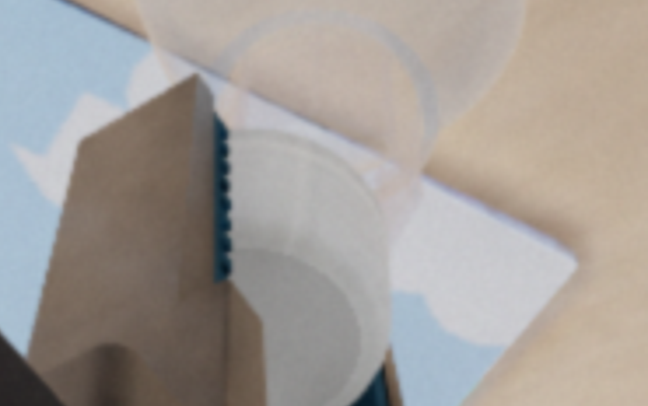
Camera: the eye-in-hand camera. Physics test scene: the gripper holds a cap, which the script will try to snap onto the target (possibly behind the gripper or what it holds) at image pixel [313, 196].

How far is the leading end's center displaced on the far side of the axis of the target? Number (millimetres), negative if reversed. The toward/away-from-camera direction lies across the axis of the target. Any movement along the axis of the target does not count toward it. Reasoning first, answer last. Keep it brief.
Leading end at (256, 230), target at (313, 196)
Gap along the axis ≈ 4.3 mm
Pushed straight on, it lands at (258, 208)
Its miss has a component of 16.4 px away from the camera
Scale that way ≈ 6.13 px/mm
Offset = 16.4 / 6.13 = 2.7 mm
Final answer: +2.7
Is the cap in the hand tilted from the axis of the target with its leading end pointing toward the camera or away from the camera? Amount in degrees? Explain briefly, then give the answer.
If it were straight, the cap would be seen about 40° from end-on
It's seen about 35° from end-on
Its rear end leans 40 - 35 = 5° toward the camera, so its leading end points away from the camera
Final answer: Away, 5°
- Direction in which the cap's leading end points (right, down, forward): [0.05, -0.55, 0.83]
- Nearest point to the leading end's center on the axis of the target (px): (312, 217)
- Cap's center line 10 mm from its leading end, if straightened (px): (251, 284)
